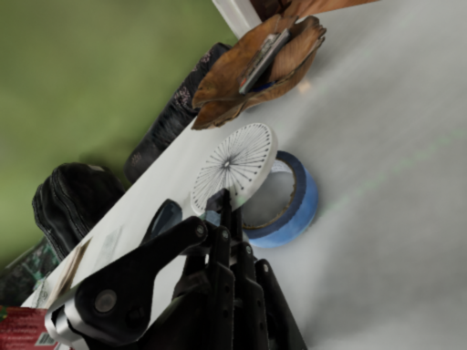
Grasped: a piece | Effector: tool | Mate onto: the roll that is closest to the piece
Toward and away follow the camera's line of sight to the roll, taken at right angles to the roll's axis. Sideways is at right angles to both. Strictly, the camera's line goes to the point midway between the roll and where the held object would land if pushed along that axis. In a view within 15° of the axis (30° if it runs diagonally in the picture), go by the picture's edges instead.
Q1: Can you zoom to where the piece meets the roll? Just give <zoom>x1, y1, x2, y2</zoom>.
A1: <zoom>130, 100, 310, 280</zoom>
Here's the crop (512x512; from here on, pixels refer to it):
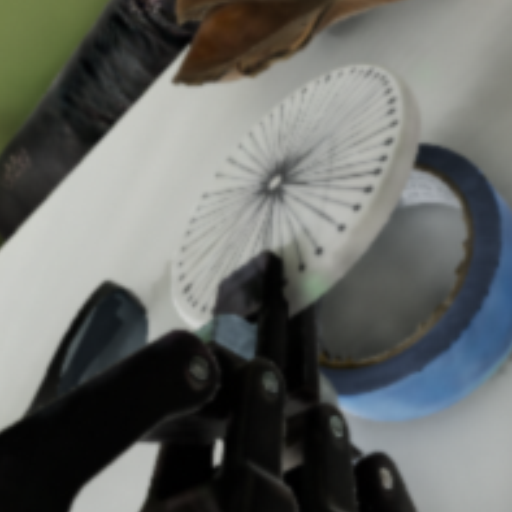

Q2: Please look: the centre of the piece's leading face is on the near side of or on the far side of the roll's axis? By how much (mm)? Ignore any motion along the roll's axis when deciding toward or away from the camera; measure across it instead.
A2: 17 mm to the far side

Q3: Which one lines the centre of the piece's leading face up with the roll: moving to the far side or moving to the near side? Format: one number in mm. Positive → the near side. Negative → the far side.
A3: 17

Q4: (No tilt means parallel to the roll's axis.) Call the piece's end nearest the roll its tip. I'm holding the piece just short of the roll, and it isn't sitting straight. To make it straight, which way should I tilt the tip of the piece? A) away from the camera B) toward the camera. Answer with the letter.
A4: A

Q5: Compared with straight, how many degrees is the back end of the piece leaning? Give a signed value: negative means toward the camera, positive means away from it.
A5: +7°

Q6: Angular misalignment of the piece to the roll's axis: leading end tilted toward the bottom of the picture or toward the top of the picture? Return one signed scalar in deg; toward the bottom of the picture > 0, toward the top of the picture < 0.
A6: 1

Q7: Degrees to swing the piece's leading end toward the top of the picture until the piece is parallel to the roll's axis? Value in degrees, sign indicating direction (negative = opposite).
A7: 1
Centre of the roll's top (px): (362, 256)
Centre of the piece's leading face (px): (290, 197)
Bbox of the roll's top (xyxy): [257, 142, 500, 396]
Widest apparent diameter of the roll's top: 282 px
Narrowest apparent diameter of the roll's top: 206 px
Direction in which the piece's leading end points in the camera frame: [0.67, 0.56, 0.49]
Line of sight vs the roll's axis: 46°
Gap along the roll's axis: 27 mm
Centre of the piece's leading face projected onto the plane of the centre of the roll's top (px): (336, 235)
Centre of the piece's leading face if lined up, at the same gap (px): (314, 216)
